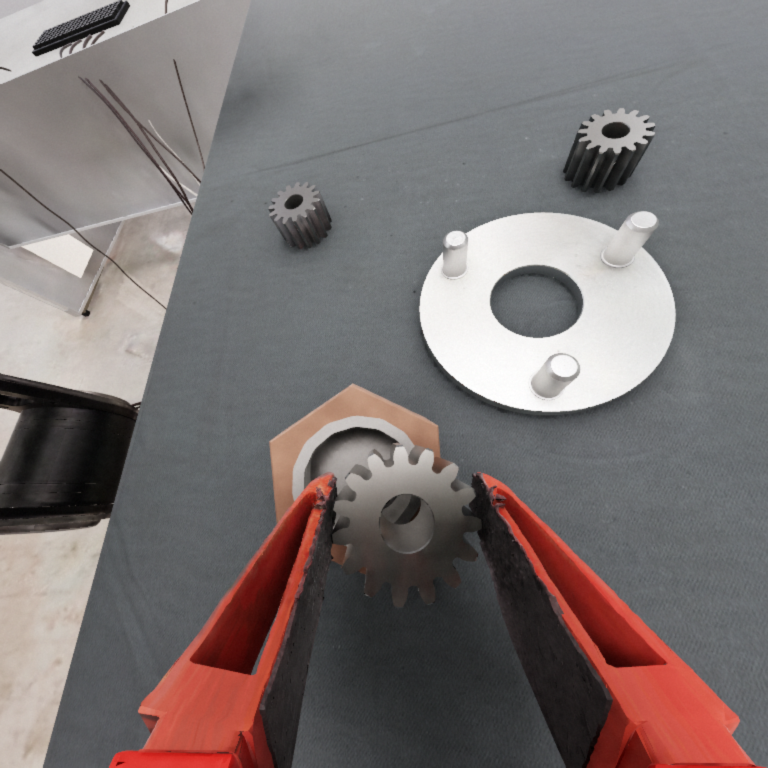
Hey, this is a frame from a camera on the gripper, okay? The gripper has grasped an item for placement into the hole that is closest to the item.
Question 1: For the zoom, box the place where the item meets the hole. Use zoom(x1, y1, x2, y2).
zoom(210, 350, 520, 660)
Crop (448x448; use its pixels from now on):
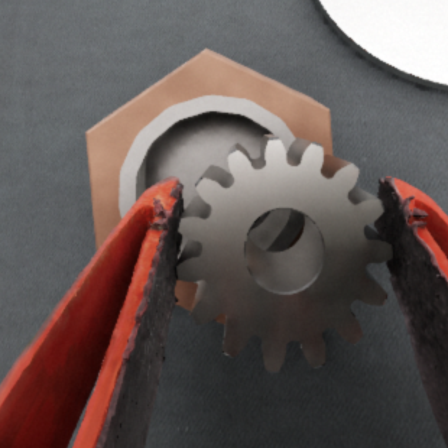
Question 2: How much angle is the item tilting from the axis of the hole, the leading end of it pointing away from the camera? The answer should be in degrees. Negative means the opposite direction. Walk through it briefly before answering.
If it were straight, the item would be seen about 25° from end-on
It's seen about 13° from end-on
Its rear end leans 25 - 13 = 12° closer to the camera, so its leading end points farther from the camera
=> 12
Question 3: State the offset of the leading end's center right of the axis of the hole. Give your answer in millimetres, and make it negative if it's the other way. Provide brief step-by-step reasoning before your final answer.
Leading end at [274, 220], hole at [216, 190]
Gap along the axis ≈ 8.9 mm
Pushed straight in, it lands at [270, 205]
Its miss has a component of 50.0 px right
Scale that way ≈ 3.7 px/mm
Offset = 50.0 / 3.7 = 13.5 mm
=> 13.5
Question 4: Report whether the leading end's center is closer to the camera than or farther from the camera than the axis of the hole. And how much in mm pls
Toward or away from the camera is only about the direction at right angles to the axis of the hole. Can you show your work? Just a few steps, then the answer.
Leading end at [274, 220], hole at [216, 190]
Gap along the axis ≈ 8.9 mm
Pushed straight in, it lands at [270, 205]
Its miss has a component of 26.1 px farther from the camera
Scale that way ≈ 3.63 px/mm
Offset = 26.1 / 3.63 = 7.2 mm
=> 7.2 mm farther
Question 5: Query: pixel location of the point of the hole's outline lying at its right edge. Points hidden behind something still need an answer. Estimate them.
[294, 174]
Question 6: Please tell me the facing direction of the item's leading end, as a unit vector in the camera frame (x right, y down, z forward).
[-0.02, 0.18, 0.98]
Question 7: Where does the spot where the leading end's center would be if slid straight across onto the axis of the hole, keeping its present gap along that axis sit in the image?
[216, 203]
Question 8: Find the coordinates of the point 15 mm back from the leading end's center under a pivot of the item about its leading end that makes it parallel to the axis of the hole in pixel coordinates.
[284, 250]
